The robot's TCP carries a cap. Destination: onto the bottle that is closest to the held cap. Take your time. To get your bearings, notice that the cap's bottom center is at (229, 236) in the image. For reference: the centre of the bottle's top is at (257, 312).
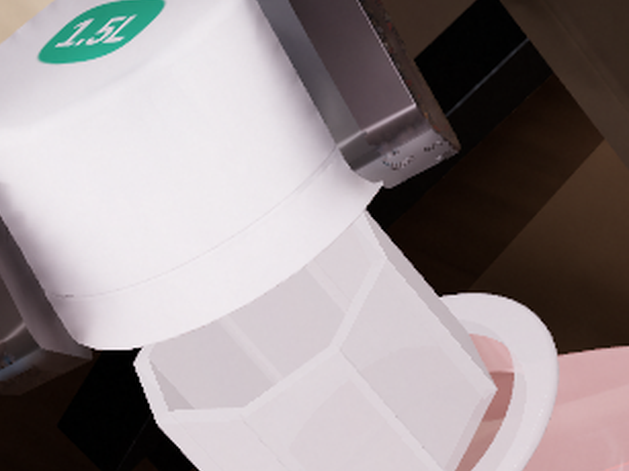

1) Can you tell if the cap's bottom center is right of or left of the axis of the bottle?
Right
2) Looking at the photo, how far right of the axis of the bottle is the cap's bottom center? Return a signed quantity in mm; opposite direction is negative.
2.4
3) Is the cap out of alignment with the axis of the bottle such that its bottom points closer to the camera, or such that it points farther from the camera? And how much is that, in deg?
9° closer
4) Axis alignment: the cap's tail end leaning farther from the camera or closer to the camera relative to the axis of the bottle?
Farther
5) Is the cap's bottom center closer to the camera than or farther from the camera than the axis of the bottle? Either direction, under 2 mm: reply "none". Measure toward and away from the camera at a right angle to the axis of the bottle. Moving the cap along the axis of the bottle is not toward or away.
none
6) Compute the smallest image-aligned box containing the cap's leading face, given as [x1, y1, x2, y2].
[67, 121, 396, 354]
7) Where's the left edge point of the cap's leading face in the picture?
(72, 341)
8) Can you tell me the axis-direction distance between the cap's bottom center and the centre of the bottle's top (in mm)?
7.4
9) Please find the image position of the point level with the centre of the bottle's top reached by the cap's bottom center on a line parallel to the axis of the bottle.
(277, 292)
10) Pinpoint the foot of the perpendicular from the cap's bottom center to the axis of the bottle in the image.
(208, 256)
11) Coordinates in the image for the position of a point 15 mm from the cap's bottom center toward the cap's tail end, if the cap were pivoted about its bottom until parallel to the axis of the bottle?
(127, 119)
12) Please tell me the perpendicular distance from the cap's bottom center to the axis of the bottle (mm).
2.4
